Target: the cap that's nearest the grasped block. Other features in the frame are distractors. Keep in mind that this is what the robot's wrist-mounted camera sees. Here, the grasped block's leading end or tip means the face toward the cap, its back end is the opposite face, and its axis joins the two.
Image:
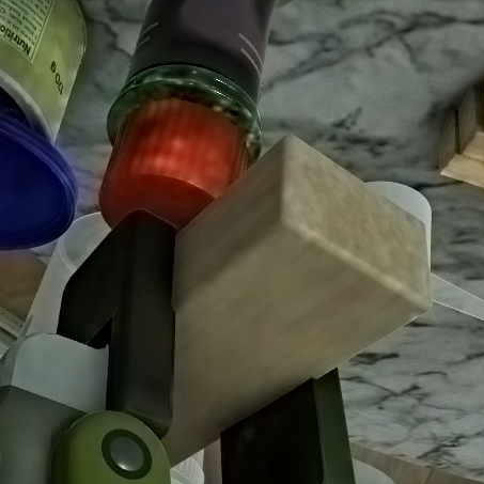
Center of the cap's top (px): [166, 219]
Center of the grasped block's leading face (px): [198, 306]
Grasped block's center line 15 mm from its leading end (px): [187, 387]
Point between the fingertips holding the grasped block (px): [202, 293]
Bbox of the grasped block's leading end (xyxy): [16, 127, 429, 422]
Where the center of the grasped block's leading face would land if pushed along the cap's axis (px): [212, 225]
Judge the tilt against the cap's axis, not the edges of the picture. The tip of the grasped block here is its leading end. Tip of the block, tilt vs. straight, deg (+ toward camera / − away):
-6°
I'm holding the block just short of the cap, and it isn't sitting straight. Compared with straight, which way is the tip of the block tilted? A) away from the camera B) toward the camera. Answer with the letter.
A
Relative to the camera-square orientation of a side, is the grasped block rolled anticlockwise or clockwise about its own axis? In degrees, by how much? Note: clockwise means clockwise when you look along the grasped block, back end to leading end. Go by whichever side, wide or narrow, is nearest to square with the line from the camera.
Clockwise, 31 deg
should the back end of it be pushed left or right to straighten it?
left
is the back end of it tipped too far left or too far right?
right
